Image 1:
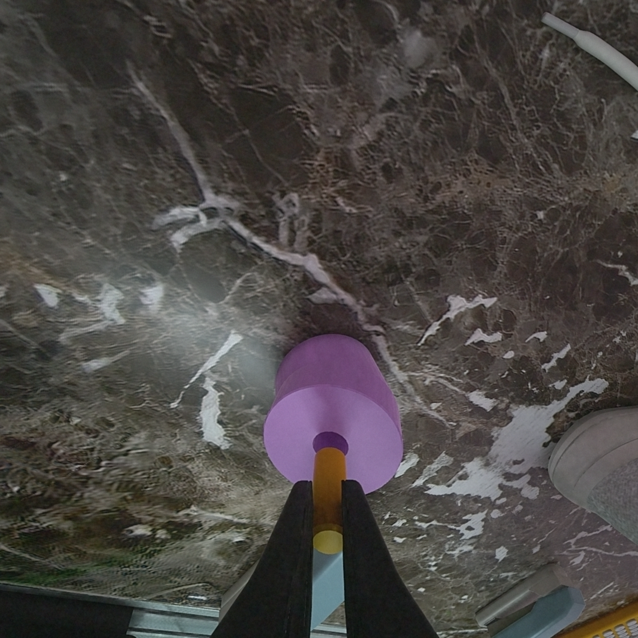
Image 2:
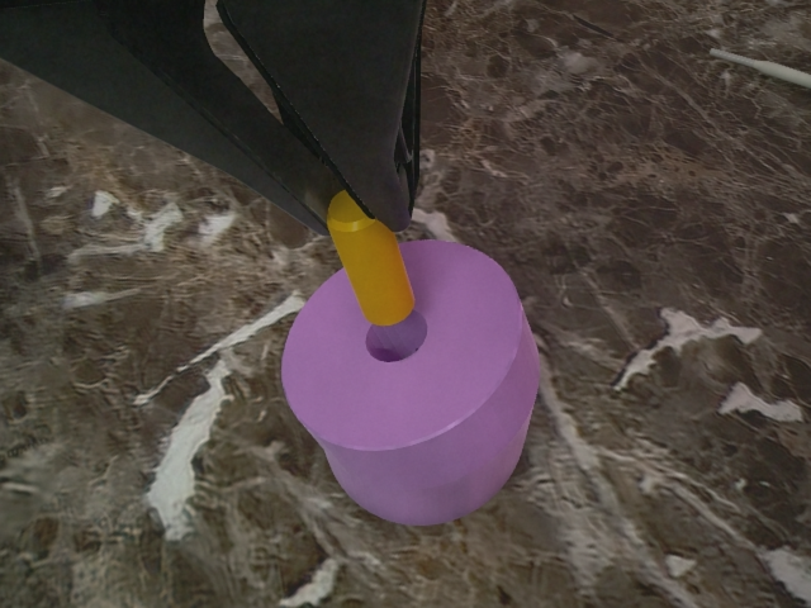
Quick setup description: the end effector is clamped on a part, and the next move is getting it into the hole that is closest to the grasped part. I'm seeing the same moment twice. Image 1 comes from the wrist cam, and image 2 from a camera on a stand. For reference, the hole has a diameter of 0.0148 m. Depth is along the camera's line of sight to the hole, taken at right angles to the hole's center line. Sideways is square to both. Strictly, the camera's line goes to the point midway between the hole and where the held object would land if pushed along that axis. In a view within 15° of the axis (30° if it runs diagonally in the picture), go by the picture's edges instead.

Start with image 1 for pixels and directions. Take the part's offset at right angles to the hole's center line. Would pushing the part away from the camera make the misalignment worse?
No
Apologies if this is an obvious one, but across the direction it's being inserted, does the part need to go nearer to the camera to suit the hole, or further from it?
further
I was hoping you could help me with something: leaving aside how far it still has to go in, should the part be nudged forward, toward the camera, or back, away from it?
back
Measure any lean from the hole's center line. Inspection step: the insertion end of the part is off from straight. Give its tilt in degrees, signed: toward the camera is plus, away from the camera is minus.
-2°
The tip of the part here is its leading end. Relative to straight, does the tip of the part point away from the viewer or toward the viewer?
away
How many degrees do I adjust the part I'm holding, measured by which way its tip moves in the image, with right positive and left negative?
7°
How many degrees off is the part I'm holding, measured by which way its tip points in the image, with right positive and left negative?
-7°
